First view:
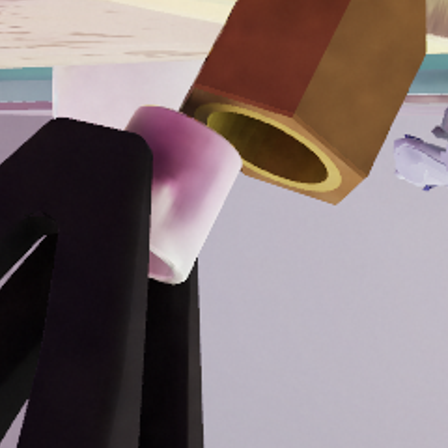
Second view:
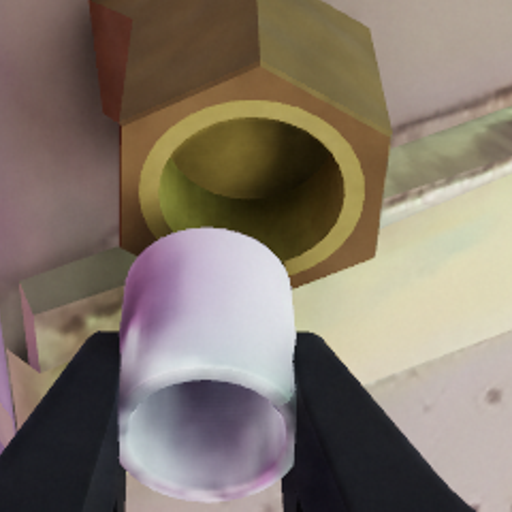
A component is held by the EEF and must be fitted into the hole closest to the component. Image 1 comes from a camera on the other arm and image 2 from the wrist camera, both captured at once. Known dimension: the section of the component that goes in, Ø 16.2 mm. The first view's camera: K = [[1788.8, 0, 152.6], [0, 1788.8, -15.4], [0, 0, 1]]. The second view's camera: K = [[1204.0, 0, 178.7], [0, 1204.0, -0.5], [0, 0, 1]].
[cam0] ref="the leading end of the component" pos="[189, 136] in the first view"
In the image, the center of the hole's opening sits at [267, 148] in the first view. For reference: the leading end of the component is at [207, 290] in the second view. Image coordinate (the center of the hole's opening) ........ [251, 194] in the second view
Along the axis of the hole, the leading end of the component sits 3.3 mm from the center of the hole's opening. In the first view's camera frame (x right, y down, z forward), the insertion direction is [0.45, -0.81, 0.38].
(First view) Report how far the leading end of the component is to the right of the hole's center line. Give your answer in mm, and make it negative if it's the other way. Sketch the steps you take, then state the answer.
Leading end at [189, 136], hole at [267, 148]
Gap along the axis ≈ 3.3 mm
Pushed straight in, it lands at [200, 115]
Its miss has a component of 74.1 px left
Scale that way ≈ 7.59 px/mm
Offset = 74.1 / 7.59 = 9.8 mm
So: -9.8
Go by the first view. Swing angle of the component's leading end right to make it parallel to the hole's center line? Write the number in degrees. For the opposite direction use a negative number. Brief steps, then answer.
Leading end at [189, 136]
10 mm back along its center line: [154, 201]
If it were straight, that would be at [155, 201]
The difference has a component of 0.8 px left
At about 7.72 px/mm, that's 0.8 / 7.72 = 0.1 mm
Its rear end leans asin(0.1 / 10) = 1° that way, so its leading end points right
So: -1
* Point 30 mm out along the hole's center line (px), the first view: [165, 349]
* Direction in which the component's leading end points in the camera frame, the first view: [0.46, -0.81, 0.37]
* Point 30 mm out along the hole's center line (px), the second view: [260, 450]
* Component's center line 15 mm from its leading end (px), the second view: [206, 414]
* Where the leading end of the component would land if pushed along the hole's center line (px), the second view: [207, 266]
